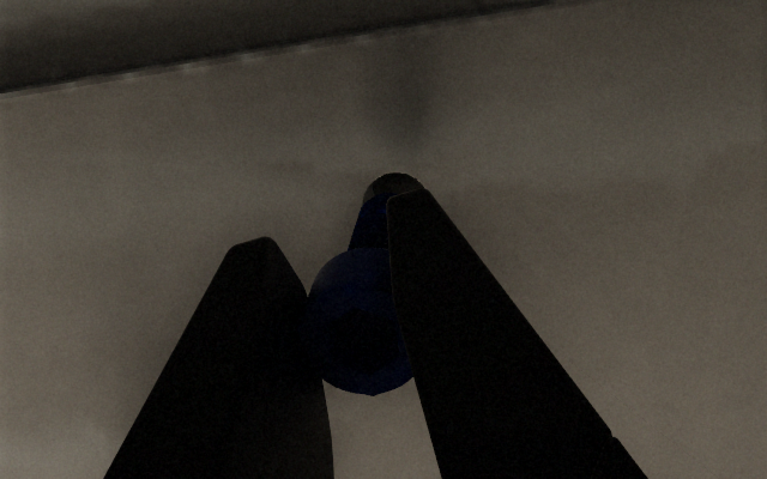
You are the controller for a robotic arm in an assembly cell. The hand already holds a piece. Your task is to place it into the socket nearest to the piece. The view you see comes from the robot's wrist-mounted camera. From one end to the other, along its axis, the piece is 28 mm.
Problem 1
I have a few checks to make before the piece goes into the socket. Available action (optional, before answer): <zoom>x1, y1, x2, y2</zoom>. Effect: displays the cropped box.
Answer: <zoom>300, 110, 530, 340</zoom>
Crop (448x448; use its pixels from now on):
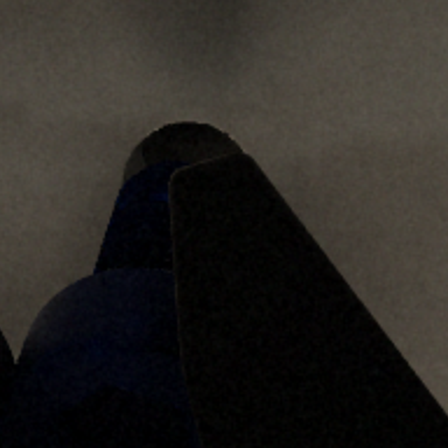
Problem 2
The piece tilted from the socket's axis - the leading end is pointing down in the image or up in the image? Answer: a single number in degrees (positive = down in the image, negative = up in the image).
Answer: -10
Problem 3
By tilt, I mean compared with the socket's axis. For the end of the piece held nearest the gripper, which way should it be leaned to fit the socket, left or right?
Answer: right
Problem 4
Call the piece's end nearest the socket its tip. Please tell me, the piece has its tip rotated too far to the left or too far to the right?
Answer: Too far to the right.
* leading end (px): (177, 215)
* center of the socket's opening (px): (188, 186)
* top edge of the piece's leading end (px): (176, 156)
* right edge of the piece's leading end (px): (241, 217)
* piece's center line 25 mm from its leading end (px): (130, 417)
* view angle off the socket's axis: 14°
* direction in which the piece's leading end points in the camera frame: [0.10, -0.43, 0.90]
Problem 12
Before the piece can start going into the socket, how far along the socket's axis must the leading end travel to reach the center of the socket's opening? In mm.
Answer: Hard to tell when looking along the axis: roughly 7 to 19 mm. A look from the side would help.
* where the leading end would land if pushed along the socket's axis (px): (185, 184)
